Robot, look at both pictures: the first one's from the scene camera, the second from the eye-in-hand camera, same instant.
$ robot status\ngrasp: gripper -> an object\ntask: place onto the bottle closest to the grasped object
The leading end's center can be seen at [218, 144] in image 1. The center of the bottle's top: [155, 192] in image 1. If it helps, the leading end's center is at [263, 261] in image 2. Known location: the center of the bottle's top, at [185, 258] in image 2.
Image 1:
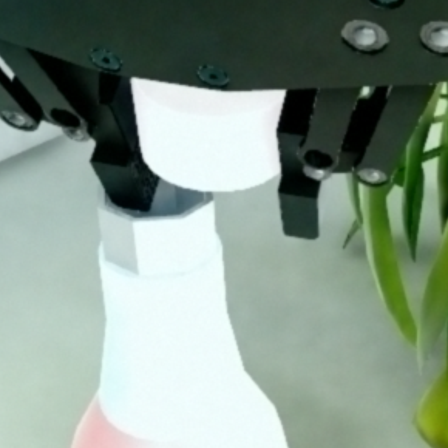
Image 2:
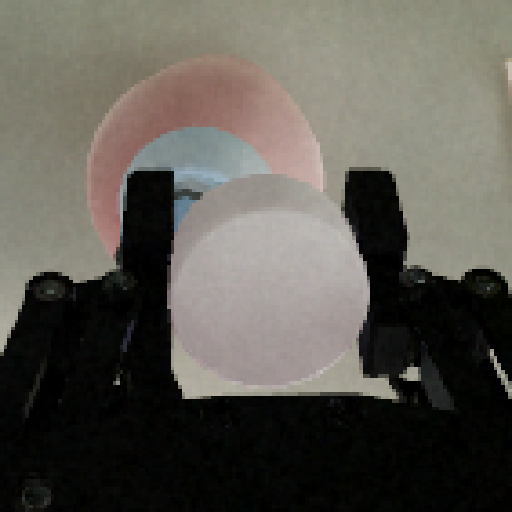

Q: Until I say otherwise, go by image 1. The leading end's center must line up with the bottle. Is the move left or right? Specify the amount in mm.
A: 13.1 mm left

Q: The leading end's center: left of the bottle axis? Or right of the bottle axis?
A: right

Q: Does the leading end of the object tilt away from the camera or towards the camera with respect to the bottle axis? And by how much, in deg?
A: 10.5° away

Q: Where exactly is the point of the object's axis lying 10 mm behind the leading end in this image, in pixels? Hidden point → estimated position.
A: [215, 101]

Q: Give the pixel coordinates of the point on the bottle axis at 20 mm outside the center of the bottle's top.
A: [146, 100]

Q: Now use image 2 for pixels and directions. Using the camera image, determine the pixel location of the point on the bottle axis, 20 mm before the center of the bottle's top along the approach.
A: [178, 285]

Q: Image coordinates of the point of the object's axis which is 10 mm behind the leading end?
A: [267, 286]

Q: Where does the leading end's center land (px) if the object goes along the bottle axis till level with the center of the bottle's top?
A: [262, 247]

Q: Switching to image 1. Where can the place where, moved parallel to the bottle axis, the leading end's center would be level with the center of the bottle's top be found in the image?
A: [220, 195]

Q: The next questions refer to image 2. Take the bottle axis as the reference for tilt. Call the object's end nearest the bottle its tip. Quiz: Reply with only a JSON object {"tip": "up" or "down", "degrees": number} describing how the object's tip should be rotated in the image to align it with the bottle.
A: {"tip": "down", "degrees": 10.3}

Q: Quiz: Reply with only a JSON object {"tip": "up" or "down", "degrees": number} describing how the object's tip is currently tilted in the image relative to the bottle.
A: {"tip": "up", "degrees": 10.3}
